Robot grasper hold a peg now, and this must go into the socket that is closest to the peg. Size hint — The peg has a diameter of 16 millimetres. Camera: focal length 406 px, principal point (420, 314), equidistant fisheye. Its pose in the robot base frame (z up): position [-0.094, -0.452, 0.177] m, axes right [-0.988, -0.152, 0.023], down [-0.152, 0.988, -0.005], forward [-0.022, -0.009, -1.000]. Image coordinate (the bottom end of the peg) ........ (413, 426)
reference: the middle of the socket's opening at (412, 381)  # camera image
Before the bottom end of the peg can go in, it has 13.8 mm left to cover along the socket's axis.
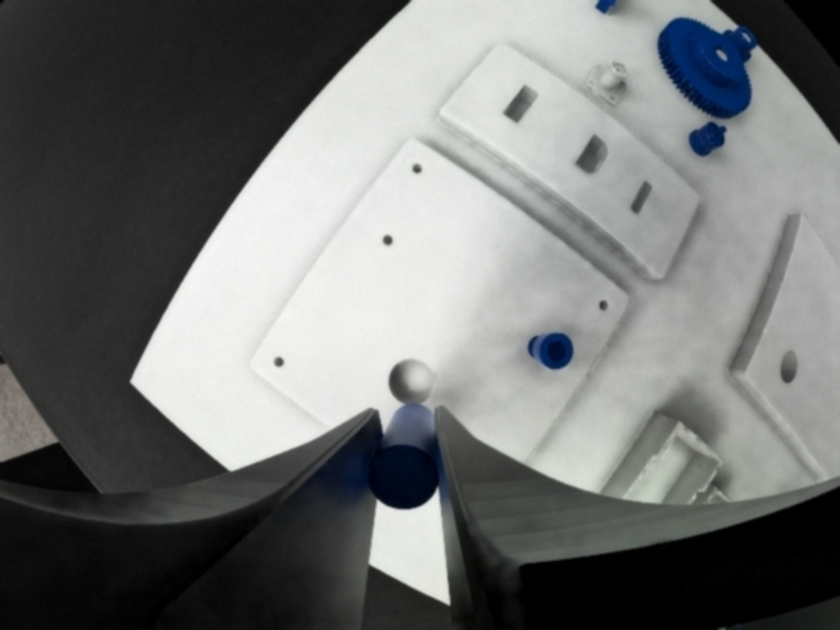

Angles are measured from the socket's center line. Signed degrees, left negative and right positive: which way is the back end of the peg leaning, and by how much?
-3.4°
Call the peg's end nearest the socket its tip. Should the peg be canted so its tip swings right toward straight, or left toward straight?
Left
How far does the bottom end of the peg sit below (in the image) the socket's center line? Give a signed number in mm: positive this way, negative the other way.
+13.0
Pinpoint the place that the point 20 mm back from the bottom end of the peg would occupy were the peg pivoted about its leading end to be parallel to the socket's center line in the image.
(414, 444)
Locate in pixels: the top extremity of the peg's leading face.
(413, 403)
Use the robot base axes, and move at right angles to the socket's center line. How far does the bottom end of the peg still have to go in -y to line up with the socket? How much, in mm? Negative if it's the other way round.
+12.8
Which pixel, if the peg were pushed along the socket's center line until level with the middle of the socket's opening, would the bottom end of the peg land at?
(413, 416)
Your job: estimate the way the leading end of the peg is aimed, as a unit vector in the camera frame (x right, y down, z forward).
[0.03, 0.03, 1.00]
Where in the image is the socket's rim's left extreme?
(388, 381)
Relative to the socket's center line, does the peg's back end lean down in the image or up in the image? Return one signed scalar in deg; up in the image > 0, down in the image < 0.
+1.2
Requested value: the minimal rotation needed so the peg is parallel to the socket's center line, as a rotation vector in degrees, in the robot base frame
[-1, -4, 0]
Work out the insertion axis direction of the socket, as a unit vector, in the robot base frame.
[0.00, 0.00, -1.00]
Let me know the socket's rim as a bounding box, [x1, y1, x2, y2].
[389, 358, 435, 404]
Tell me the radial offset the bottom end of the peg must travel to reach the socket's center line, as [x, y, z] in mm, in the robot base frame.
[2.4, -12.8, 0.0]
